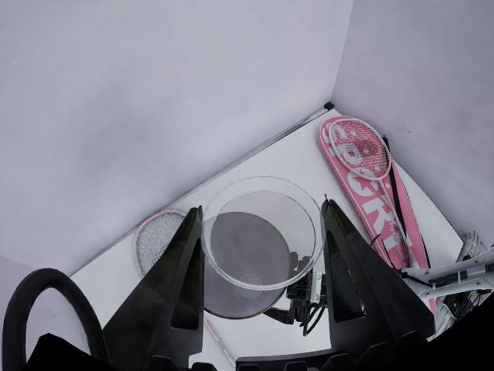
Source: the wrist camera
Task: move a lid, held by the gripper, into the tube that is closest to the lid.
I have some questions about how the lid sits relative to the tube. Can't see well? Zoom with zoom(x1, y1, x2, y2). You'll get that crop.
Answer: zoom(130, 81, 420, 371)
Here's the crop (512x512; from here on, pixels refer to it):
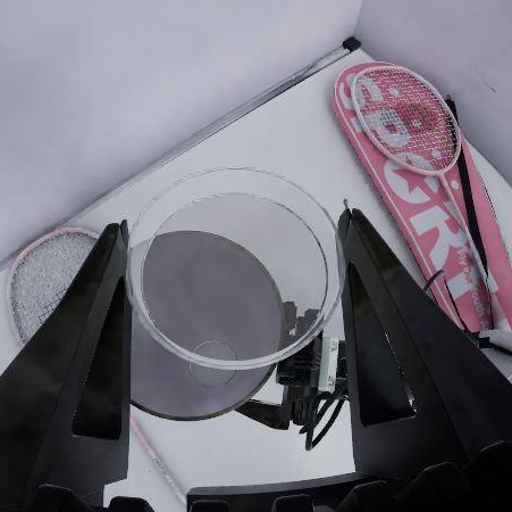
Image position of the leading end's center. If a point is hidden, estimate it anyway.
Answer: (234, 272)
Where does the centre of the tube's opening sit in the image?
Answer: (185, 322)
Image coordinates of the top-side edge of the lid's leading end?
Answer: (231, 193)
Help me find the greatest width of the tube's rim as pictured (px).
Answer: 188 px
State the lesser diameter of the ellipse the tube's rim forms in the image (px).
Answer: 182 px
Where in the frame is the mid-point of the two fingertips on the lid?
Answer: (233, 230)
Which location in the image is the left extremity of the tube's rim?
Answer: (93, 319)
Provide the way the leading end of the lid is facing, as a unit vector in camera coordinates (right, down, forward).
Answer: [0.06, 0.58, 0.81]
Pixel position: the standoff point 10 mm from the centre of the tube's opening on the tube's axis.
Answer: (181, 317)
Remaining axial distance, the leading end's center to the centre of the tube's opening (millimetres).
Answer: Hard to tell from nearly end-on: probably 0 to 13 mm. A look from the side would settle it.
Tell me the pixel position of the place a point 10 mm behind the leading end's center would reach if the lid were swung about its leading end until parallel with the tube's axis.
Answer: (235, 263)
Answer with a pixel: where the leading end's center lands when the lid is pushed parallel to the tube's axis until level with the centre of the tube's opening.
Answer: (234, 276)
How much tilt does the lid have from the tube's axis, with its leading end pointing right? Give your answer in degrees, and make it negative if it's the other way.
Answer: 1.0
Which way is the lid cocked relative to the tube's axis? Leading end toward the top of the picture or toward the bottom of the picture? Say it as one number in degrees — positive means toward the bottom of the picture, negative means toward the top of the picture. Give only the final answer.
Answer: 6.3
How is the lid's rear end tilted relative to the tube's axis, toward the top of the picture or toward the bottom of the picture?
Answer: up
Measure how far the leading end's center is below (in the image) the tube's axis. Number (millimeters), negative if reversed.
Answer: -15.4
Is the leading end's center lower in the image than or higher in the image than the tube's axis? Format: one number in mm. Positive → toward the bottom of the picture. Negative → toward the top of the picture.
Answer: -15.4
